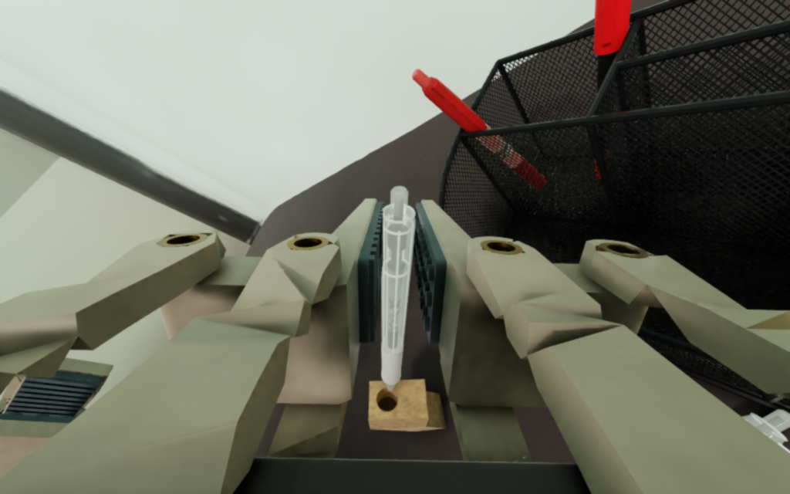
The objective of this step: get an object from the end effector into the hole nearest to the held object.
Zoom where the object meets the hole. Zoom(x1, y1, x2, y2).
zoom(350, 320, 450, 420)
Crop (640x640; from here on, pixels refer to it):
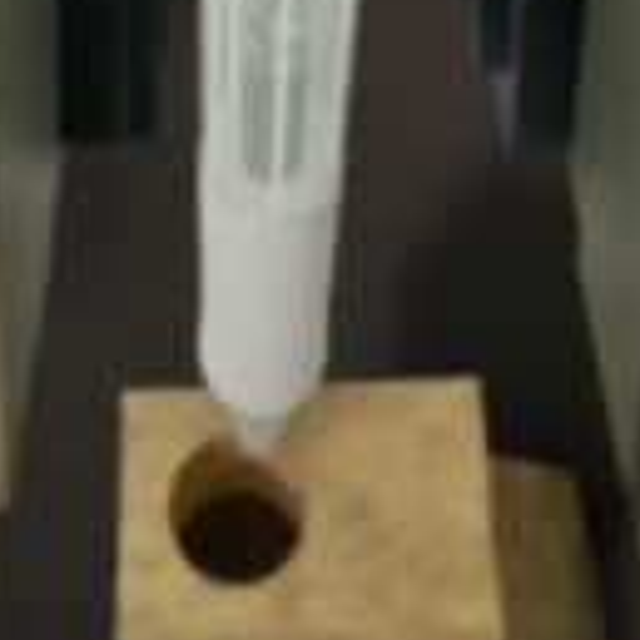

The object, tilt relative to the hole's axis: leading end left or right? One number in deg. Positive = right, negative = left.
-1

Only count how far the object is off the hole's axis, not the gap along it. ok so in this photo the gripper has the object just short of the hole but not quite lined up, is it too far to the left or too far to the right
too far to the right

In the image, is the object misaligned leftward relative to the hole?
No

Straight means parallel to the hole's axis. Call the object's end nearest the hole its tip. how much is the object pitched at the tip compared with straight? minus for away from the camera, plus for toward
+3°

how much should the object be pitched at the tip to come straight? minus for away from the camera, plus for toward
-3°

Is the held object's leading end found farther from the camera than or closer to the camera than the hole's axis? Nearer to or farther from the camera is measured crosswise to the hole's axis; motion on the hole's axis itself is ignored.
Farther

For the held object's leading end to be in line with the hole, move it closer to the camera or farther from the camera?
Closer
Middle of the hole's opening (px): (237, 506)
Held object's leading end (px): (259, 432)
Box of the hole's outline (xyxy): [167, 432, 306, 584]
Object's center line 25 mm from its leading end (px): (264, 321)
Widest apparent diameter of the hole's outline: 152 px
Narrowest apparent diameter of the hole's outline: 138 px
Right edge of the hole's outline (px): (306, 504)
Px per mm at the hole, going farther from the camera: 11.1
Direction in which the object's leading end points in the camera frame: [-0.03, 0.75, 0.67]
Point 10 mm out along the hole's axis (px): (236, 472)
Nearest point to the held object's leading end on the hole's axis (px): (237, 503)
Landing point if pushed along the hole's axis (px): (259, 435)
